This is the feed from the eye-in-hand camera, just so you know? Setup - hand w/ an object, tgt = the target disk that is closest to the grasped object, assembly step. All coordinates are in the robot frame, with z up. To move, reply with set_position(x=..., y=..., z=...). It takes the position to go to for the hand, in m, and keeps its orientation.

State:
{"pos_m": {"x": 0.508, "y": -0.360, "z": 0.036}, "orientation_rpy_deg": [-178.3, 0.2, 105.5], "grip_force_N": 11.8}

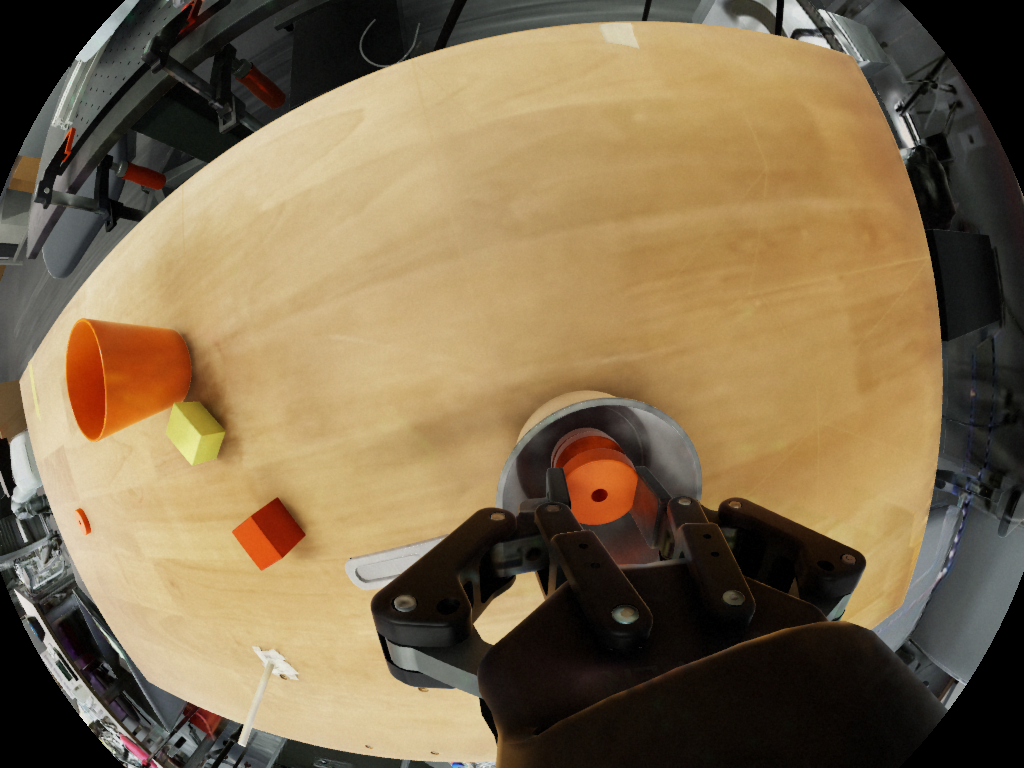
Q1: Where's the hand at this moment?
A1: {"x": 0.508, "y": -0.360, "z": 0.036}
